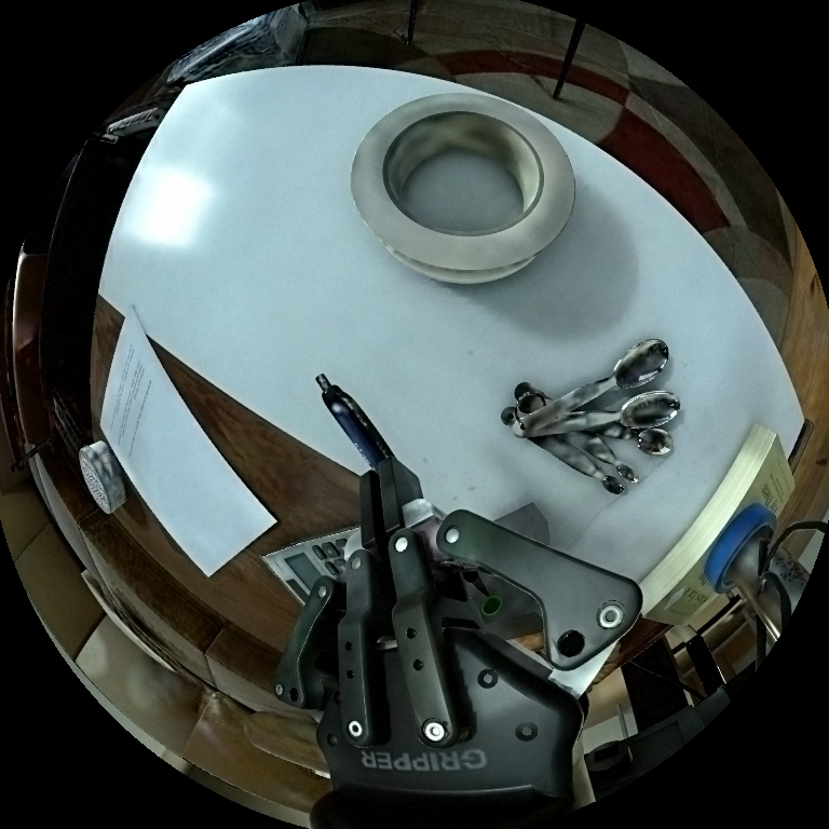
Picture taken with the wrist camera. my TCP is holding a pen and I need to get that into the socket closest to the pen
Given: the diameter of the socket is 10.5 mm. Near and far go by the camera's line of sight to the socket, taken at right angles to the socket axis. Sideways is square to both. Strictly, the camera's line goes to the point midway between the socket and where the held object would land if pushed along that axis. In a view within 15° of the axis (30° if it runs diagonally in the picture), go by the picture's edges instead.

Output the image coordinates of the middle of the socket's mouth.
[491, 605]

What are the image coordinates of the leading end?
[488, 596]

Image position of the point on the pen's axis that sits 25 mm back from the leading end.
[464, 568]

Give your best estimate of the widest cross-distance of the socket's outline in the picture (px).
20

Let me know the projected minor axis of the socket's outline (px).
13

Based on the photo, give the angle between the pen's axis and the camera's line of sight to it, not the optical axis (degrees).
50

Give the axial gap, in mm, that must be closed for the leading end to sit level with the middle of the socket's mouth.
0.1 mm

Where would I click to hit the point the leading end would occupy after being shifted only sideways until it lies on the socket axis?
[491, 605]

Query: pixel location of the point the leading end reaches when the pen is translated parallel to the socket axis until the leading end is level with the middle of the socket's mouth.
[488, 596]

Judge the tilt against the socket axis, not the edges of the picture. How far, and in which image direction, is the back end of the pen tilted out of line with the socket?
6° to the right

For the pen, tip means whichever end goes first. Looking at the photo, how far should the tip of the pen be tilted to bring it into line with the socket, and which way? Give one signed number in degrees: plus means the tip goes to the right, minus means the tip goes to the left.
6°

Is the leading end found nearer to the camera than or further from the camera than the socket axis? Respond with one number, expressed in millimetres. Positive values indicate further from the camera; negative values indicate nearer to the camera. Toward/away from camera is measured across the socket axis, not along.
7.5

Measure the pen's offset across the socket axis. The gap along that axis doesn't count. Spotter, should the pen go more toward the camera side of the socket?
Yes

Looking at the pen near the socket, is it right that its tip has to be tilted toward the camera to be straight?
No

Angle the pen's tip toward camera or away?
away

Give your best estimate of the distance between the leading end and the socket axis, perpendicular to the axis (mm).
8.0
